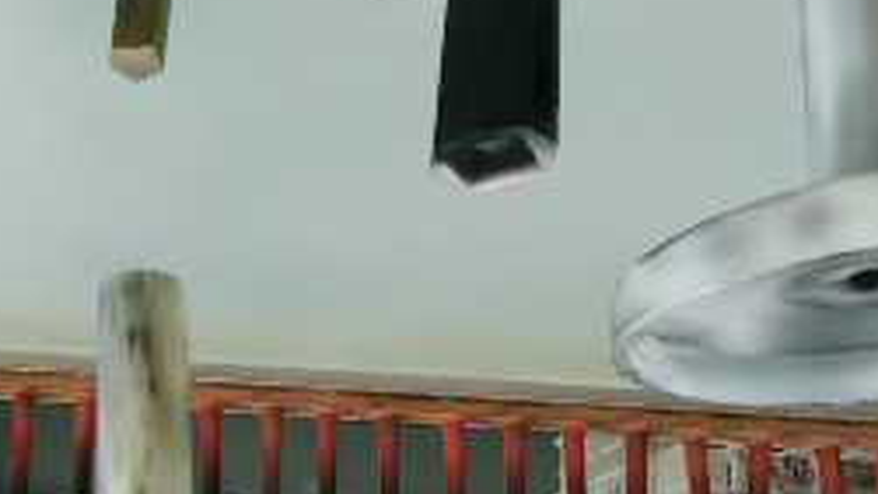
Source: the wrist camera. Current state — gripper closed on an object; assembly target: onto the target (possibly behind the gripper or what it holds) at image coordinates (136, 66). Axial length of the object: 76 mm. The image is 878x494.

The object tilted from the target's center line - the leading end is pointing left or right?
left
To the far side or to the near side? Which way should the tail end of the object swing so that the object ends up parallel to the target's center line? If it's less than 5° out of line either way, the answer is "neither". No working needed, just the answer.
far side
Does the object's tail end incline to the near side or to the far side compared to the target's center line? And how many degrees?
10° to the near side
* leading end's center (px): x=141, y=293
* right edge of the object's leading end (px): x=186, y=295
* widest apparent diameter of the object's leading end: 89 px
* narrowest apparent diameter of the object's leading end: 48 px
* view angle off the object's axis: 58°
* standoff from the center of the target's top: 35 mm
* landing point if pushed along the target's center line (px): x=160, y=68
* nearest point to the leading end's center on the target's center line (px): x=116, y=291
